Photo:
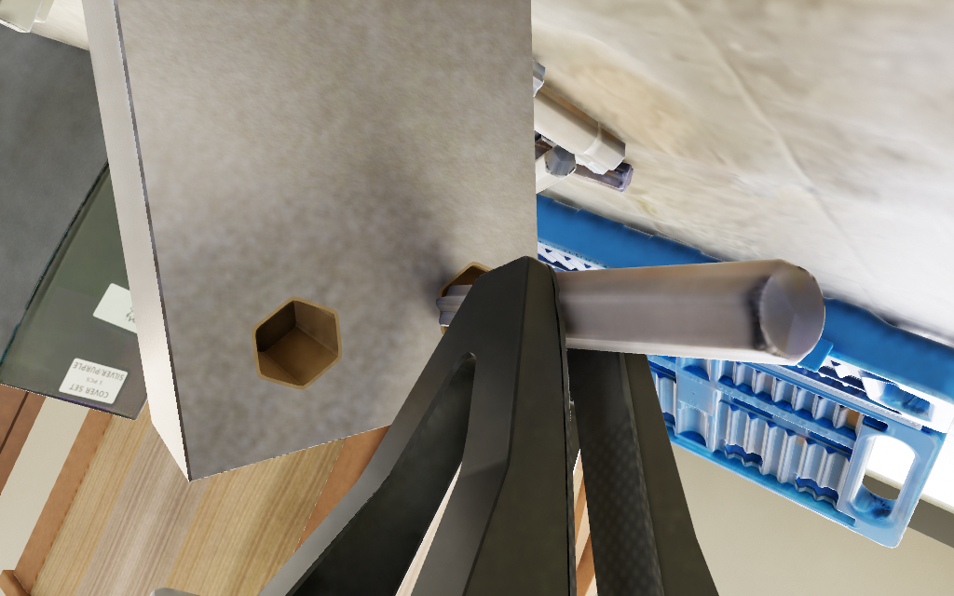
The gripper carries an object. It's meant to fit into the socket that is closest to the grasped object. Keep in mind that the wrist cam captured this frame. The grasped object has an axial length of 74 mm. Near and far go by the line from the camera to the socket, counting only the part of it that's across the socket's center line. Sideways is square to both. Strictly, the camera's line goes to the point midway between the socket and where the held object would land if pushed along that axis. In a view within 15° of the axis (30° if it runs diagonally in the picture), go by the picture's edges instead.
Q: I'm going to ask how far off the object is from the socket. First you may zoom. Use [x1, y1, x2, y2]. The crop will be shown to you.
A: [360, 210, 540, 390]
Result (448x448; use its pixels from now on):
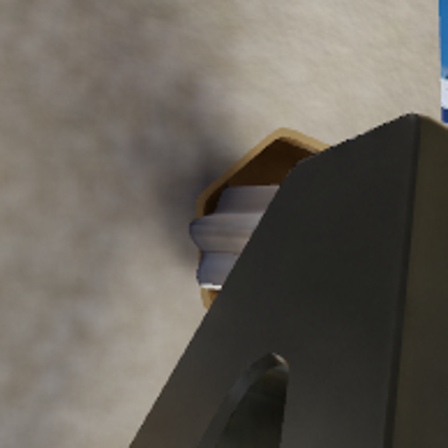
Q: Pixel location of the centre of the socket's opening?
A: (286, 234)
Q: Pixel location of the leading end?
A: (234, 245)
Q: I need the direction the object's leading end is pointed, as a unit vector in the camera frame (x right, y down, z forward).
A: [-0.48, 0.01, 0.88]
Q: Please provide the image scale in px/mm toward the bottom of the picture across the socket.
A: 13.9
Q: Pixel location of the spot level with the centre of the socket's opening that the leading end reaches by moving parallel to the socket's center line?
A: (227, 242)
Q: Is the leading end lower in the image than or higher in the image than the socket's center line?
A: Lower
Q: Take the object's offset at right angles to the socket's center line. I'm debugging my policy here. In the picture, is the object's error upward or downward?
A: Downward
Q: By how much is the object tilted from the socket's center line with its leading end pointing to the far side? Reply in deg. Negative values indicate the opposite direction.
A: 8
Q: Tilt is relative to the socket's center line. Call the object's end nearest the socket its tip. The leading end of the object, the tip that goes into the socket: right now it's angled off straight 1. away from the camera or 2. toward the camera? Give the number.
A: 1
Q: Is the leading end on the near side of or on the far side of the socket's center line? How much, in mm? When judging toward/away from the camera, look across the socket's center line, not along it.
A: Near side, 4.3 mm
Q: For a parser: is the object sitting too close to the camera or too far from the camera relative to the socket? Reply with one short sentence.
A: It is too close to the camera.
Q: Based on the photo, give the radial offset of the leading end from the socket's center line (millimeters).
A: 4.9 mm
